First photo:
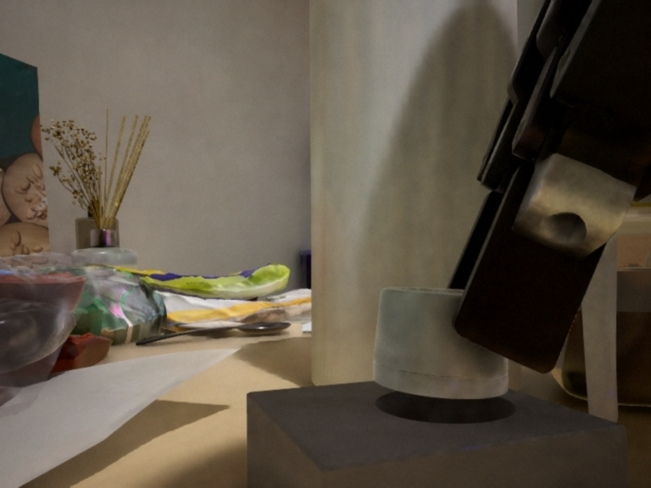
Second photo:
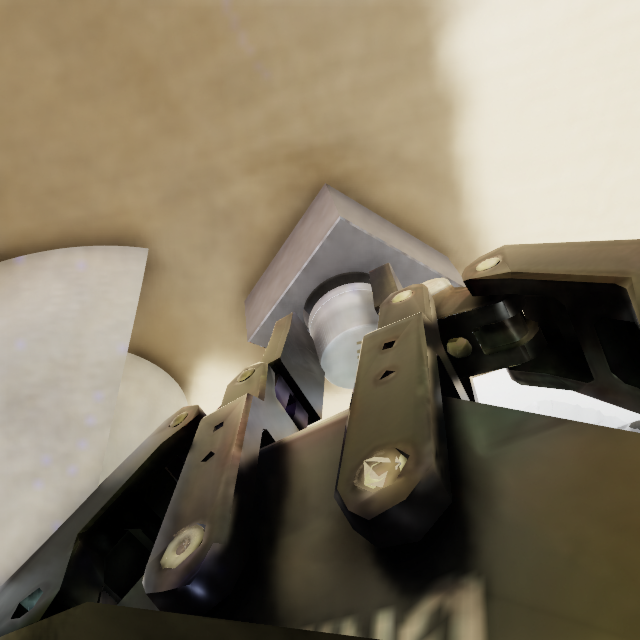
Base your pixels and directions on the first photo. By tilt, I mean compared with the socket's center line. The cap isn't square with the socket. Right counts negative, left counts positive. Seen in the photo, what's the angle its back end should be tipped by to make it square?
3°
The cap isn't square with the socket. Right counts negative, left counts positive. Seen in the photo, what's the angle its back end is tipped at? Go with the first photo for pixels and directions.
-3°
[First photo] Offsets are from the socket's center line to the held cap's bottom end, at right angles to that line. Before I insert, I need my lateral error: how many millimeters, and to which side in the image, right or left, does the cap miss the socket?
1 mm, left
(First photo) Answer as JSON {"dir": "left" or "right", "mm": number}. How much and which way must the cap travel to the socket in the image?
{"dir": "right", "mm": 1}
